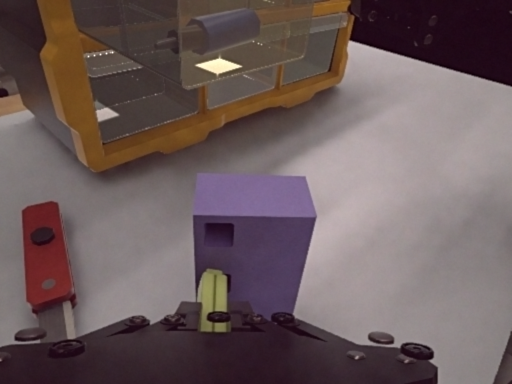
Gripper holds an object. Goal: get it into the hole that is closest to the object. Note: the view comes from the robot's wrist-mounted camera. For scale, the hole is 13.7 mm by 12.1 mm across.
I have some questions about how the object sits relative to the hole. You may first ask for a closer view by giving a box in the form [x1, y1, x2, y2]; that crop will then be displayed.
[110, 230, 250, 370]
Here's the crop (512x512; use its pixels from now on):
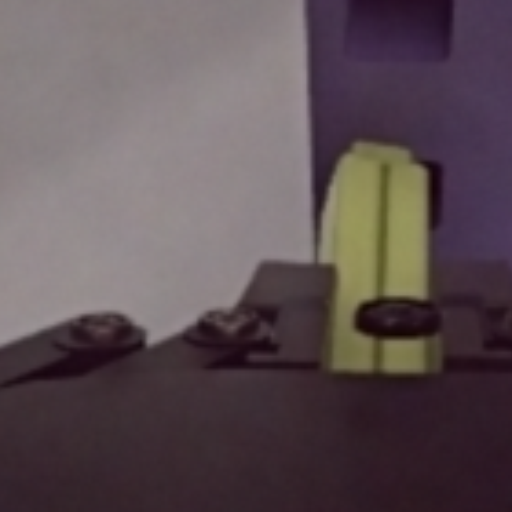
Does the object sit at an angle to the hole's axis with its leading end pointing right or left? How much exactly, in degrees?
0°
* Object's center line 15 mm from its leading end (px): (368,272)
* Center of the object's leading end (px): (374,169)
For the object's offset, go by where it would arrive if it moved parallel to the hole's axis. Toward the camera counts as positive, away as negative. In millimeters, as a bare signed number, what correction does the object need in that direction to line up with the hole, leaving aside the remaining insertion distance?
-9
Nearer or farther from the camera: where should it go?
farther
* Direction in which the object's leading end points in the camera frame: [-0.06, -0.57, 0.82]
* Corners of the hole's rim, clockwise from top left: (344,160), (444,161), (440,230), (345,230)
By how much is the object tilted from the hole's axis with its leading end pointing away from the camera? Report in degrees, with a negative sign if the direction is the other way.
+3
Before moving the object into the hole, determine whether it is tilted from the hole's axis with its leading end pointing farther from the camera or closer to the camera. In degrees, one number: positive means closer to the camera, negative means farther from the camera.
-3
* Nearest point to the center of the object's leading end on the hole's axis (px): (393,214)
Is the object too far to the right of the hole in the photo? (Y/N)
N
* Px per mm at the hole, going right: 8.0
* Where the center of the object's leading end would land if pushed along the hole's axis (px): (374,151)
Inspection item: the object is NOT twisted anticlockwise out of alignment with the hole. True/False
True
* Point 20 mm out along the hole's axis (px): (389,340)
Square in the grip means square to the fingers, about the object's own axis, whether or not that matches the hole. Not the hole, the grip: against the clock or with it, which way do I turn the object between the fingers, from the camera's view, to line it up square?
against
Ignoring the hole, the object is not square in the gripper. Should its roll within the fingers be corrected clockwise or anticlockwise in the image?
Anticlockwise
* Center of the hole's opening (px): (394,196)
